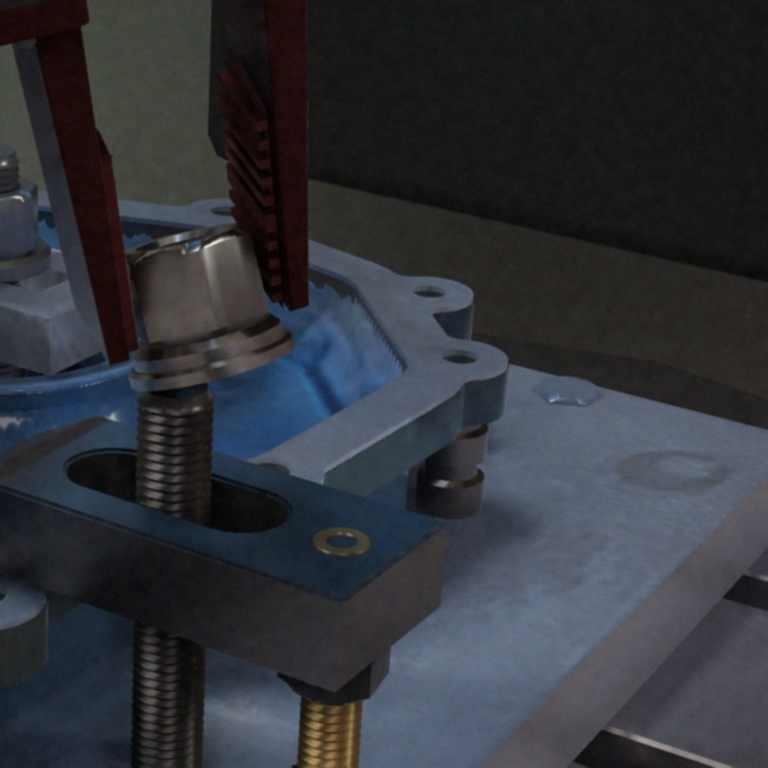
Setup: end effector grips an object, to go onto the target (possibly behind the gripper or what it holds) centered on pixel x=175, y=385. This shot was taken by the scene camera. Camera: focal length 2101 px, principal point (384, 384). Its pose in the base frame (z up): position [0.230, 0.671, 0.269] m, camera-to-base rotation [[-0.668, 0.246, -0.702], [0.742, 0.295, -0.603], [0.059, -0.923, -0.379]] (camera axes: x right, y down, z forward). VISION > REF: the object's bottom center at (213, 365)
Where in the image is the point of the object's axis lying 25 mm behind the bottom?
(180, 238)
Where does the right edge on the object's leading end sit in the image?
(295, 345)
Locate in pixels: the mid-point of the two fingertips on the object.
(190, 301)
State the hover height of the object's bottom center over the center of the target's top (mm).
5.6 mm
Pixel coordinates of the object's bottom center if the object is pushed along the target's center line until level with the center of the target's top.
(212, 393)
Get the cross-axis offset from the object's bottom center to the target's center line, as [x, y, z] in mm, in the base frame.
[2.9, -7.2, 0.0]
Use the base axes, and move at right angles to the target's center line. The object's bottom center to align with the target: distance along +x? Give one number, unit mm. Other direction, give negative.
2.9
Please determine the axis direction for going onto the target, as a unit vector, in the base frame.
[0.00, 0.00, -1.00]
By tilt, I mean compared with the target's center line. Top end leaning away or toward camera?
away
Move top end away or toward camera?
toward
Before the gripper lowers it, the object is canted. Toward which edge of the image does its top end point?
Left
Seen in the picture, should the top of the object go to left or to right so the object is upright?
right
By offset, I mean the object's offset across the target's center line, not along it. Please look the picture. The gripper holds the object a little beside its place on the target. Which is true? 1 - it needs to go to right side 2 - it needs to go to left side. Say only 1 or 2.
2
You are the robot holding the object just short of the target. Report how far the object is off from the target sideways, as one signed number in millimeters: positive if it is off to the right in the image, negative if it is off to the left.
+7.0 mm
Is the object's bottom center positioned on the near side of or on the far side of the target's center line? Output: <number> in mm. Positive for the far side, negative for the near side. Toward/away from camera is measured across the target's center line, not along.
-3.2
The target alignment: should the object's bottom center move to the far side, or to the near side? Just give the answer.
far side
